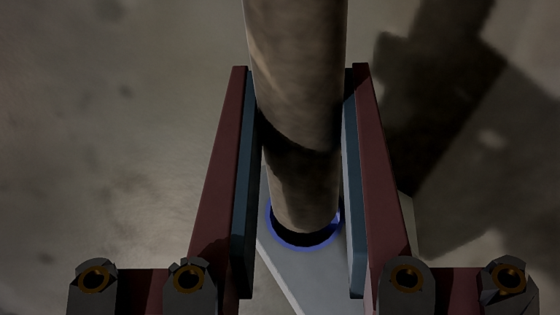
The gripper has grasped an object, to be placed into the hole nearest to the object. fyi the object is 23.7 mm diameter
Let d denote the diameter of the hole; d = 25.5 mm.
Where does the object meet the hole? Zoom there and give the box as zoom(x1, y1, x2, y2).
zoom(190, 70, 410, 290)
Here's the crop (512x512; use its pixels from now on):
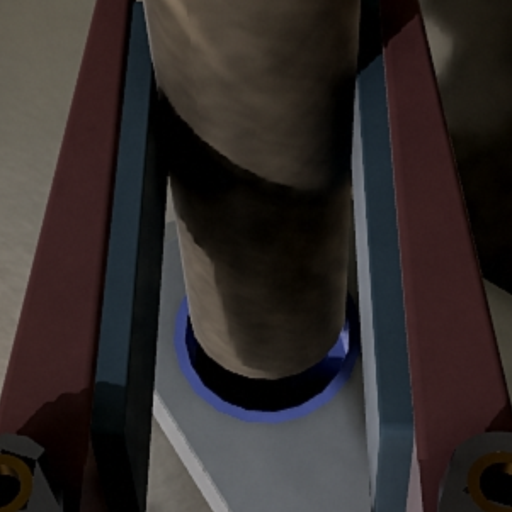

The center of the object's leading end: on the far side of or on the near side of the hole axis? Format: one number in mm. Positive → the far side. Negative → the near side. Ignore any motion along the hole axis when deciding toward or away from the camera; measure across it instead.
1.7

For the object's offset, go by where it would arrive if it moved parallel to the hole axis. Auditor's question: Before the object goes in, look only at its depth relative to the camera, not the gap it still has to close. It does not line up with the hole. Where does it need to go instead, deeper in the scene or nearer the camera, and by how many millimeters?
Nearer the camera, 1.7 mm

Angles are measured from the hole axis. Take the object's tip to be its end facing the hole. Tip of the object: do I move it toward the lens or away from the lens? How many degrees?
Away from the lens, 6°

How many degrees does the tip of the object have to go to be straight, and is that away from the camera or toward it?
6°, away from the camera

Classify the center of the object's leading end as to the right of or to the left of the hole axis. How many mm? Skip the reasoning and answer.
0.5 mm right

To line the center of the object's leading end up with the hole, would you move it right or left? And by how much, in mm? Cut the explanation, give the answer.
0.5 mm left

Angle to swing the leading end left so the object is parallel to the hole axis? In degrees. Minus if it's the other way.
-1
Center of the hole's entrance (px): (266, 332)
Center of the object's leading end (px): (267, 313)
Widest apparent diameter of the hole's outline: 163 px
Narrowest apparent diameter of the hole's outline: 152 px
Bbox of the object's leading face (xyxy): [192, 248, 342, 382]
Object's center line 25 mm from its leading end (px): (263, 232)
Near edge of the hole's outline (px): (275, 412)
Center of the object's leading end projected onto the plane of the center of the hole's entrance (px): (268, 322)
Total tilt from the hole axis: 6°
